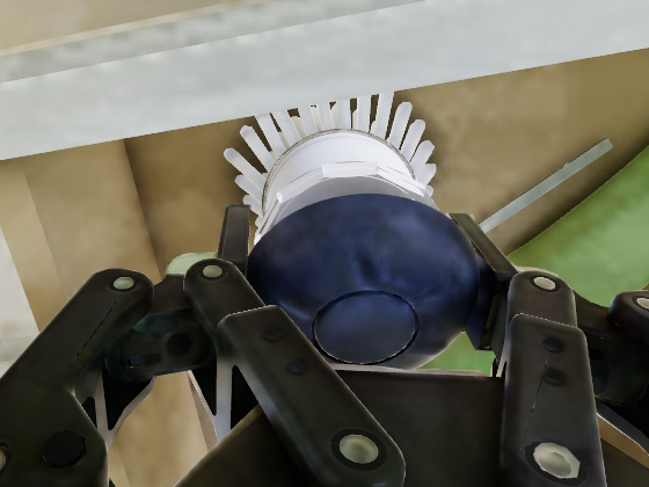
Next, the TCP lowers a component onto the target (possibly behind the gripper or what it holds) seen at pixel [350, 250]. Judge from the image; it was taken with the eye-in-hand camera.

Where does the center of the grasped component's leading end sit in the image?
(356, 289)
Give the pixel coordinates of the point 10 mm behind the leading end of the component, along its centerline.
(362, 318)
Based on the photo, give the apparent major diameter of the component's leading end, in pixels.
239 px
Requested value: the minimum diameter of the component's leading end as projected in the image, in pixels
172 px
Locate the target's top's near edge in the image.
(330, 162)
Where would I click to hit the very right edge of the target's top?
(446, 231)
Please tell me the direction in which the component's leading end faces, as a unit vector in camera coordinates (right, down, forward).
[0.02, -0.57, 0.82]
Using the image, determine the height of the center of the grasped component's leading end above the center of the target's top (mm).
15.3 mm
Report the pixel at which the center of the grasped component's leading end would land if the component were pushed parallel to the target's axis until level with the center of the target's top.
(350, 261)
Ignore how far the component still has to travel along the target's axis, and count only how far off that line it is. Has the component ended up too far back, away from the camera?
Yes
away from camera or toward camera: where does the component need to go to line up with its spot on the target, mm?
toward camera, 3.4 mm
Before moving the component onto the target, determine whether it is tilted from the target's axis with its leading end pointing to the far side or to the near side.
Near side
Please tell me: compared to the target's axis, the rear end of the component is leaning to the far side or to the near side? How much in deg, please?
Far side, 14°
